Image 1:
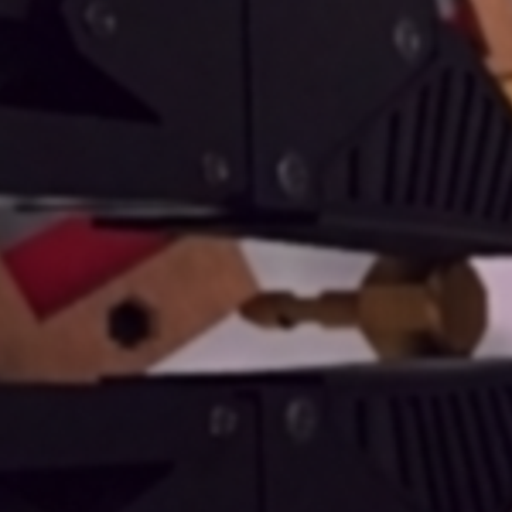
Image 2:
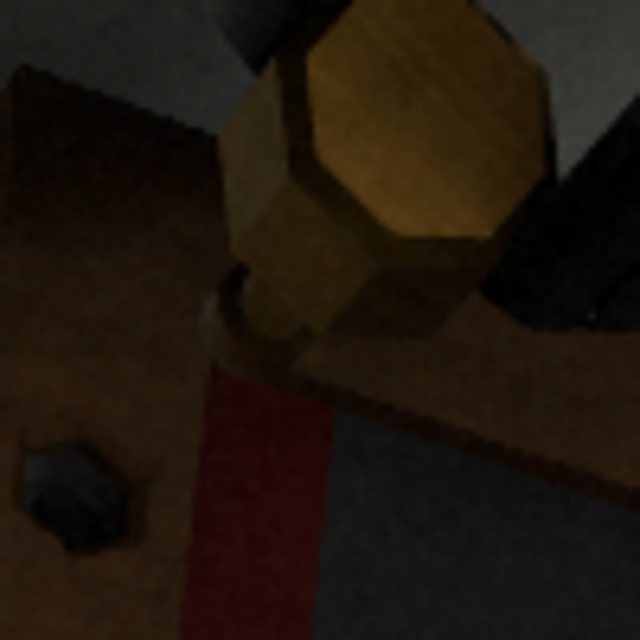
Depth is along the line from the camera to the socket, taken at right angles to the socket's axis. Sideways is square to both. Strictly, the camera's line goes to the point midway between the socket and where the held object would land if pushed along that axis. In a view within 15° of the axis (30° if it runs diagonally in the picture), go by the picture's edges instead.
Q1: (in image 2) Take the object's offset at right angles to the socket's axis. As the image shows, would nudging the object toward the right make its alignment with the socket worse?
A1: Yes

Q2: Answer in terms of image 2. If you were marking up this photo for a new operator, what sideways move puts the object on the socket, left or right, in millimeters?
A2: Left, 2.0 mm

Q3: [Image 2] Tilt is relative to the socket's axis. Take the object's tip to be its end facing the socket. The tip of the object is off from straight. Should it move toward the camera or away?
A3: toward
